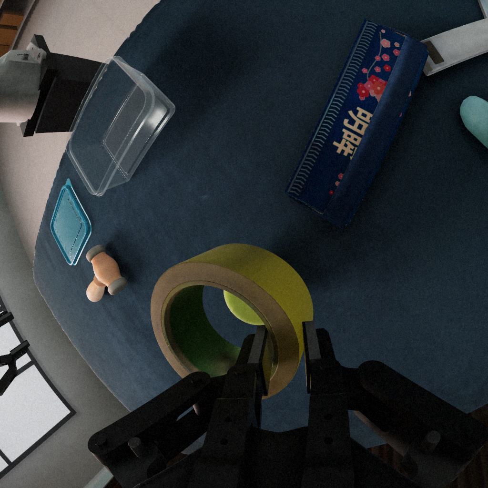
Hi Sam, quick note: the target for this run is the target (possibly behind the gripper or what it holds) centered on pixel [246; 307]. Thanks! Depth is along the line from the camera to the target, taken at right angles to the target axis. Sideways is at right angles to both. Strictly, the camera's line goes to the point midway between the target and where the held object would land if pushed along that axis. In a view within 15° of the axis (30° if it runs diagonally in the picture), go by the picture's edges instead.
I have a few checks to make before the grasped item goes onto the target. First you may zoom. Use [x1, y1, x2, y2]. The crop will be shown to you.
[140, 210, 360, 430]
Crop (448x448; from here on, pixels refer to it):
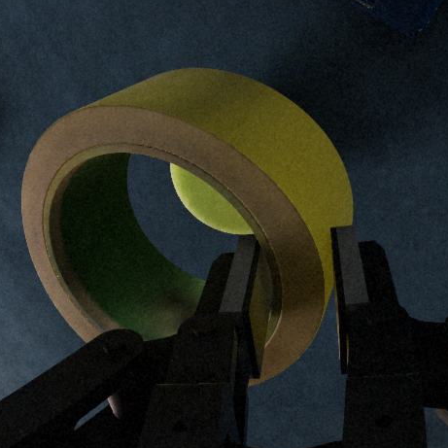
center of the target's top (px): (217, 198)
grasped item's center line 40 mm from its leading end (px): (163, 256)
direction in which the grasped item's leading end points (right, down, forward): [0.39, -0.20, 0.90]
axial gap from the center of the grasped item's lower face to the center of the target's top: 7.6 mm
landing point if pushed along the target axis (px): (220, 192)

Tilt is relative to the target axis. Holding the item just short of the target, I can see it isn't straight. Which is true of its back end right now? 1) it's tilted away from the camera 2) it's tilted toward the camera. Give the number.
2

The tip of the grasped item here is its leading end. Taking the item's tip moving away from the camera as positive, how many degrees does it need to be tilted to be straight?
-4.7°

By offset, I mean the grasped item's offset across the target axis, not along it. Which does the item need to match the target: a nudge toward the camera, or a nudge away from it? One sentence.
It needs a nudge away from the camera.

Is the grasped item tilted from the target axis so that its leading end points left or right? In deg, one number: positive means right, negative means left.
3.6
